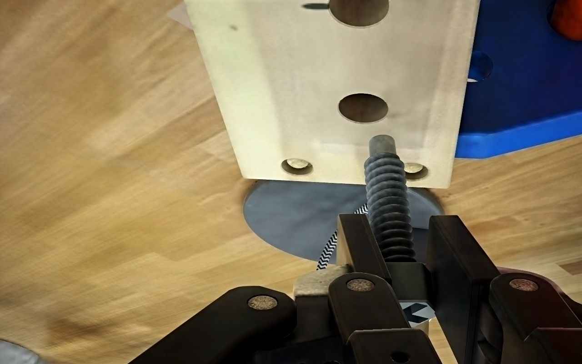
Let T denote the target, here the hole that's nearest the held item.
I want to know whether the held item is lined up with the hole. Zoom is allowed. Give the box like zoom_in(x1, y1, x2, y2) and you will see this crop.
zoom_in(270, 60, 490, 280)
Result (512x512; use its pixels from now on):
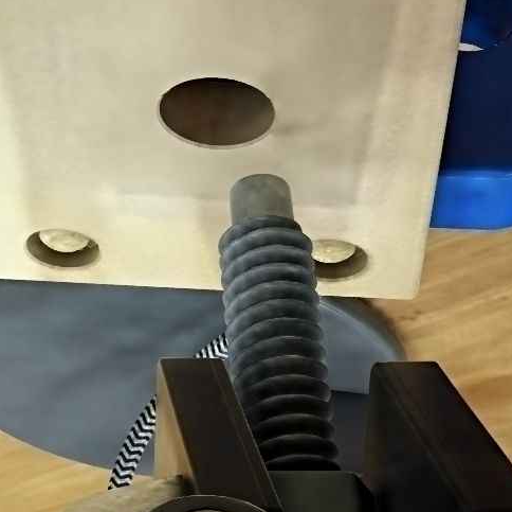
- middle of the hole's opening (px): (216, 114)
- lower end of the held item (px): (259, 189)
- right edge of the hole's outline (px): (274, 118)
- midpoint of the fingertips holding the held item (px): (291, 447)
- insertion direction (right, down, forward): [0.12, -0.86, 0.49]
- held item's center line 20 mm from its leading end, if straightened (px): (248, 334)
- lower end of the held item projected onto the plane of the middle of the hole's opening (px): (263, 134)
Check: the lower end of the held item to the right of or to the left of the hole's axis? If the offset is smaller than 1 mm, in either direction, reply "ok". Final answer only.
right
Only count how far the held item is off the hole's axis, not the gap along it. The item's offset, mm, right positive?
6 mm
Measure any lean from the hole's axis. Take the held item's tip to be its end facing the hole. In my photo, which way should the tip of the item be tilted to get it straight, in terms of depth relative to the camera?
Toward the camera
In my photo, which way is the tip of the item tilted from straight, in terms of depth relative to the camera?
Away from the camera
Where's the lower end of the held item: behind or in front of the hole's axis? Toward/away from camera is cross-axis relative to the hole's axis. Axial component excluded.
behind
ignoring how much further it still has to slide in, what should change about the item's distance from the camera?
make it closer
